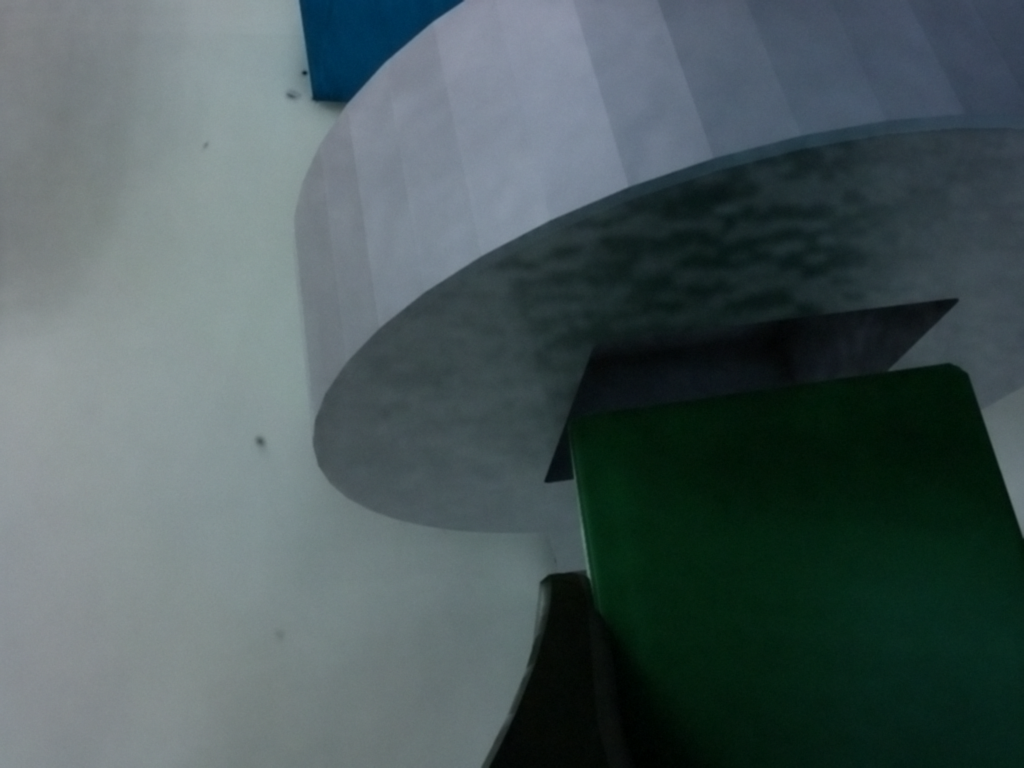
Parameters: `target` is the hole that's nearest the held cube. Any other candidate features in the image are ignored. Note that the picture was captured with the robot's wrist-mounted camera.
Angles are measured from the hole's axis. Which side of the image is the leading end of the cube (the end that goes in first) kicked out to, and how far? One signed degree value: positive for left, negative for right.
-5°
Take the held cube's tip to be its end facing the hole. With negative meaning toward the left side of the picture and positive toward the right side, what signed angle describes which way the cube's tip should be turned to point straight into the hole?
-5°
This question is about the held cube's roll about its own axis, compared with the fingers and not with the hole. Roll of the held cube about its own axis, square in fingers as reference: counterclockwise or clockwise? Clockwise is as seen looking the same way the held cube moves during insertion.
counterclockwise
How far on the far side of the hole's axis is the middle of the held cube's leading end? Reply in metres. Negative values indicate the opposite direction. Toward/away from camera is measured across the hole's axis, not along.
-0.0049
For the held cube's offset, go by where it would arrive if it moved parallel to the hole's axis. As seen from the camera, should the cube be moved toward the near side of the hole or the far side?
far
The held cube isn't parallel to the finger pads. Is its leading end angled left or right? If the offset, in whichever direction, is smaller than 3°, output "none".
left
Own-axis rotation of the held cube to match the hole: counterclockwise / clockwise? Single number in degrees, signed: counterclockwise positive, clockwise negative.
-11
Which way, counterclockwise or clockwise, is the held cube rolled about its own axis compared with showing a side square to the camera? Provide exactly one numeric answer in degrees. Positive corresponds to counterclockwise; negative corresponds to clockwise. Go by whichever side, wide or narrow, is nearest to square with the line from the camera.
-11
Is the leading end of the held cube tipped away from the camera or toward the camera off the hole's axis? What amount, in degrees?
toward, 1°
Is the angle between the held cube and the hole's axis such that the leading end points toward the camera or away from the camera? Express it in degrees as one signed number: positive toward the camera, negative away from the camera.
+1
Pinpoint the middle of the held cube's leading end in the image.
(737, 447)
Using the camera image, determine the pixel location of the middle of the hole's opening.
(724, 403)
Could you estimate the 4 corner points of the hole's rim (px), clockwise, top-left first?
(594, 342), (963, 297), (812, 443), (543, 483)
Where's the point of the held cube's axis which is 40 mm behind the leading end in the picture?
(800, 733)
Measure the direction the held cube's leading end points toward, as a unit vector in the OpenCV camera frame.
[-0.11, -0.92, 0.38]
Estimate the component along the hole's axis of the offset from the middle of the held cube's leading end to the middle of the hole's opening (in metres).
0.0091 m
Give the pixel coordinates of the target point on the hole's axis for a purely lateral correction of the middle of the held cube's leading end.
(741, 456)
